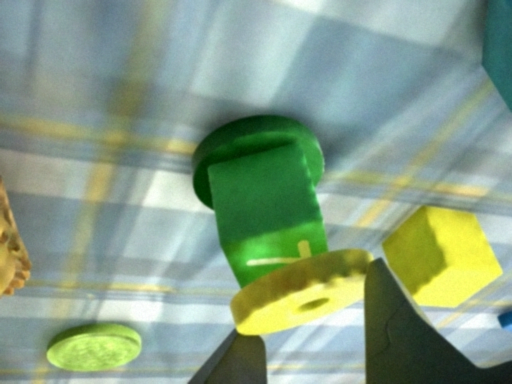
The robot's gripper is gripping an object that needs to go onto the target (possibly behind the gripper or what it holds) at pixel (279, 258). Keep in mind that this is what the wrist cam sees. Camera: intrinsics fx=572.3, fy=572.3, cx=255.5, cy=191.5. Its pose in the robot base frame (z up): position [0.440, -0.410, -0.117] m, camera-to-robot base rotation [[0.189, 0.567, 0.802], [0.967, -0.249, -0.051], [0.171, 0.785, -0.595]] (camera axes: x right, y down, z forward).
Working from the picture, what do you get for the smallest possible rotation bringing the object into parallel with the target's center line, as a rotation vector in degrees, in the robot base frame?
[7, -12, 0]
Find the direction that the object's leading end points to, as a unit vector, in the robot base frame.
[-0.22, -0.11, -0.97]
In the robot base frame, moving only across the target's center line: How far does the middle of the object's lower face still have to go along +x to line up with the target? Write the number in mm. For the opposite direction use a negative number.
-1.8
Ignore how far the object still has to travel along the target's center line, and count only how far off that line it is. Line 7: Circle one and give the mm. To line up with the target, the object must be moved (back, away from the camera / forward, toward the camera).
Forward, toward the camera, 1.6 mm
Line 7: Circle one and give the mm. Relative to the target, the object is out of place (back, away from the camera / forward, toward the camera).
Back, away from the camera, 1.6 mm
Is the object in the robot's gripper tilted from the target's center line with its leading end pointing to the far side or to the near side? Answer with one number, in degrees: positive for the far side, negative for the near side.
-12
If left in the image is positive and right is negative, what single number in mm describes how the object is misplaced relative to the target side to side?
-4.5 mm
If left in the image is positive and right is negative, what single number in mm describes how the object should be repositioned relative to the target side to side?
+4.5 mm
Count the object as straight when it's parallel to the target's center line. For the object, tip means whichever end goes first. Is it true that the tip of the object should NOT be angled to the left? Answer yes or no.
yes
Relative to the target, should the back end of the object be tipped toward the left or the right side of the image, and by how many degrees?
Toward the left side, 7 degrees
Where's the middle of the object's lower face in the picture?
x=300, y=281
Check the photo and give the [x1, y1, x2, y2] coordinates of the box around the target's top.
[218, 219, 333, 292]
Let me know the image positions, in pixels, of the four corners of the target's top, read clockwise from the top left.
x=218, y=246, x=324, y=219, x=333, y=269, x=241, y=292
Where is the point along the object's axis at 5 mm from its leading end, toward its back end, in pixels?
x=306, y=297
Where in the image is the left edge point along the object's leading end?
x=229, y=307
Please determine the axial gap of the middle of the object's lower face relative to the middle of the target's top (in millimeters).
8.1
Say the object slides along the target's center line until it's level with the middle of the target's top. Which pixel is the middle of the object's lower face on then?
x=294, y=257
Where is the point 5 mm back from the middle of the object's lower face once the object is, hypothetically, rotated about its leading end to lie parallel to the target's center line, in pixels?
x=304, y=296
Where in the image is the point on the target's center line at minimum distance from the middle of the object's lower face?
x=285, y=282
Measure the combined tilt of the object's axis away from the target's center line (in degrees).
14
